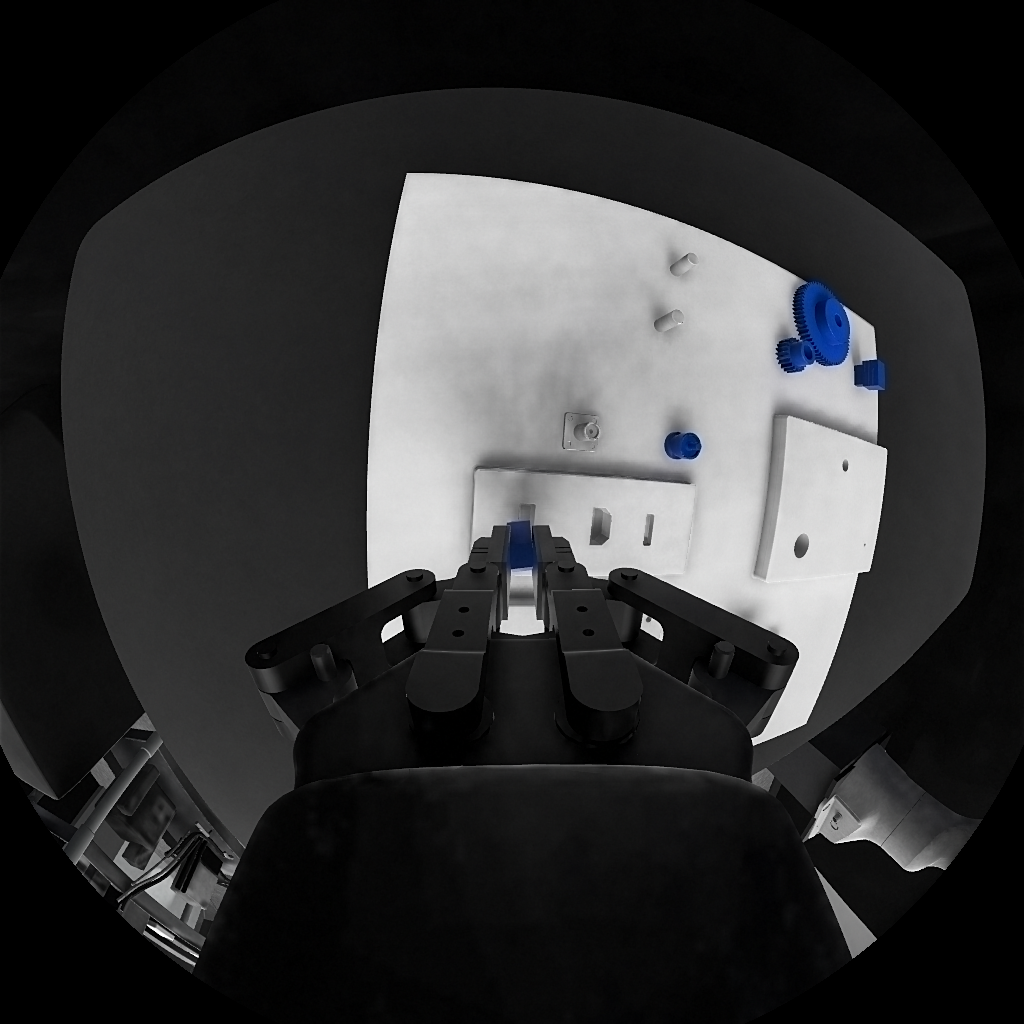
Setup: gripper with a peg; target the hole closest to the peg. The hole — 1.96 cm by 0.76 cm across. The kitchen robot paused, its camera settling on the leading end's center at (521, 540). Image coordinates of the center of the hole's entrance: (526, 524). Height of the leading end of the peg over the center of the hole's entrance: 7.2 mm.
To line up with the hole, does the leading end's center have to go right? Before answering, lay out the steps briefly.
Leading end at (521, 540), hole at (526, 524)
Gap along the axis ≈ 7.2 mm
Pushed straight in, it lands at (518, 536)
Its miss has a component of 7.7 px left
Scale that way ≈ 2.12 px/mm
Offset = 7.7 / 2.12 = 3.6 mm
=> yes
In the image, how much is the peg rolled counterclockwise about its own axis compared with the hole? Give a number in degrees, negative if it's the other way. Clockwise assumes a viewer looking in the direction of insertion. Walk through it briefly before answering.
Across its leading end, its midline runs from (513, 541) to (528, 539)
Matched to the hole, that would run from (513, 540) to (528, 541)
So it's rolled about 11° counterclockwise
=> 11
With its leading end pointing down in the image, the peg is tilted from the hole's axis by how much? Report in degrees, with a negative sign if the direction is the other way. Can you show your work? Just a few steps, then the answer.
Leading end at (521, 540)
20 mm back along its center line: (521, 552)
If it were straight, that would be at (530, 552)
The difference has a component of 0.7 px up in the image
At about 2.42 px/mm, that's 0.7 / 2.42 = 0.3 mm
Its rear end leans asin(0.3 / 20) = 1° that way, so its leading end points down in the image
=> 1
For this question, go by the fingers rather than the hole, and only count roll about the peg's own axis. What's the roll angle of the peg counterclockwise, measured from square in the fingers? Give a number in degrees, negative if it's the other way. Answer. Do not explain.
7
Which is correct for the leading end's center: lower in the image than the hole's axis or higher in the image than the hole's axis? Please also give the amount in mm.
lower, 5.7 mm
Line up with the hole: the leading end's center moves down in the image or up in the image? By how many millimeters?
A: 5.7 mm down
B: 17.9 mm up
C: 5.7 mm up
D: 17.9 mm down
C
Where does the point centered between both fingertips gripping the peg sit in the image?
(521, 554)
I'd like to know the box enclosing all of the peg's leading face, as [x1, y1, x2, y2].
[511, 519, 530, 561]
